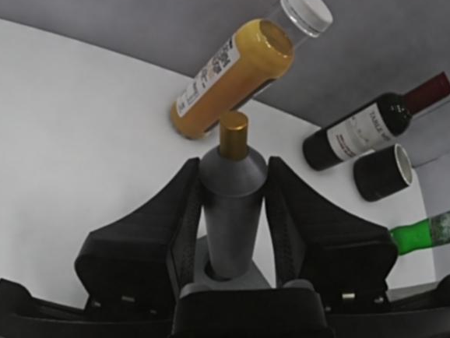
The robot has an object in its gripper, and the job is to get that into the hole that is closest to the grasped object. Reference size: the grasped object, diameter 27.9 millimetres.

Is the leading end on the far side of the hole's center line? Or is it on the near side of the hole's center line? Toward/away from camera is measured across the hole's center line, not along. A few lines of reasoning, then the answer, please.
Leading end at [231, 260], hole at [221, 263]
Gap along the axis ≈ 13.9 mm
Pushed straight in, it lands at [230, 267]
Its miss has a component of 3.3 px to the near side
Scale that way ≈ 1.24 px/mm
Offset = 3.3 / 1.24 = 2.7 mm
Final answer: near side

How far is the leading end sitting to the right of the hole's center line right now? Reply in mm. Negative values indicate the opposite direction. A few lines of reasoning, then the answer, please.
Leading end at [231, 260], hole at [221, 263]
Gap along the axis ≈ 13.9 mm
Pushed straight in, it lands at [230, 267]
Its miss has a component of 9.0 px right
Scale that way ≈ 1.36 px/mm
Offset = 9.0 / 1.36 = 6.6 mm
Final answer: 6.6

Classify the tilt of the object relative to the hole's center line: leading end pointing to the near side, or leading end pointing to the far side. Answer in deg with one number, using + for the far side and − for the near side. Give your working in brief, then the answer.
If it were straight, the object would be seen about 21° from end-on
It's seen about 22° from end-on
Its rear end leans 22 - 21 = 1° to the far side, so its leading end points to the near side
Final answer: -1

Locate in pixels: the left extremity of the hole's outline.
[202, 263]

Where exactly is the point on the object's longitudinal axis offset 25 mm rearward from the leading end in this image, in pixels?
[231, 245]

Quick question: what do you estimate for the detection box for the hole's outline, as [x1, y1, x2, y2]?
[202, 246, 241, 281]

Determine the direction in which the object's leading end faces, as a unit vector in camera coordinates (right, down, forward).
[0.02, 0.73, 0.68]

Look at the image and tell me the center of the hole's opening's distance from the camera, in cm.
21.1 cm

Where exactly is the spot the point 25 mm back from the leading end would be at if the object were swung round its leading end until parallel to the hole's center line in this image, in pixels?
[231, 246]

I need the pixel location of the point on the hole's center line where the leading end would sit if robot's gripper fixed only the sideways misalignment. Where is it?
[221, 257]
